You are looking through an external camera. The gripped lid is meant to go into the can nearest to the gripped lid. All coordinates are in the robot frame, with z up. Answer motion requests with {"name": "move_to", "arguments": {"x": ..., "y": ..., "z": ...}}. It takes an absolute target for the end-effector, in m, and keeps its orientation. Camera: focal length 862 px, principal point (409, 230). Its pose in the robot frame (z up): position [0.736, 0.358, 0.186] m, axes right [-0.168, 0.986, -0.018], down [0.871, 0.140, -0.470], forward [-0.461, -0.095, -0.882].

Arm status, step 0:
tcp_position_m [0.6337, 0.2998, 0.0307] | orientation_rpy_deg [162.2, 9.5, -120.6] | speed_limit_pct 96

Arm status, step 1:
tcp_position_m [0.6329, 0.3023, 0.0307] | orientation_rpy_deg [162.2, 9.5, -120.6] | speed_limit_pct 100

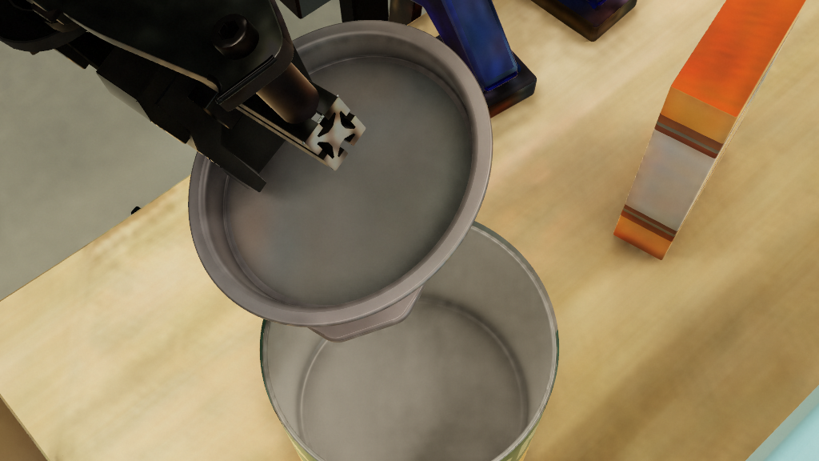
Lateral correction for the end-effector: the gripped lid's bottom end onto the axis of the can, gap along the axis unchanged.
{"name": "move_to", "arguments": {"x": 0.6555, "y": 0.3185, "z": 0.0307}}
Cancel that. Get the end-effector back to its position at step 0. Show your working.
Now at [0.6329, 0.3023, 0.0307]
Move by [0.0008, -0.0025, 0.0000]
x: 0.6329 + 0.0008 = 0.6337
y: 0.3023 - 0.0025 = 0.2998
z: 0.0307 + 0.0000 = 0.0307
Answer: {"name": "move_to", "arguments": {"x": 0.6337, "y": 0.2998, "z": 0.0307}}
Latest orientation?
[162.2, 9.5, -120.6]
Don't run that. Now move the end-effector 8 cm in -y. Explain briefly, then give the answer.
Now at [0.6329, 0.3023, 0.0307]
Move by [0.0000, -0.0800, 0.0000]
x: 0.6329 + 0.0000 = 0.6329
y: 0.3023 - 0.0800 = 0.2223
z: 0.0307 + 0.0000 = 0.0307
Answer: {"name": "move_to", "arguments": {"x": 0.6329, "y": 0.2223, "z": 0.0307}}
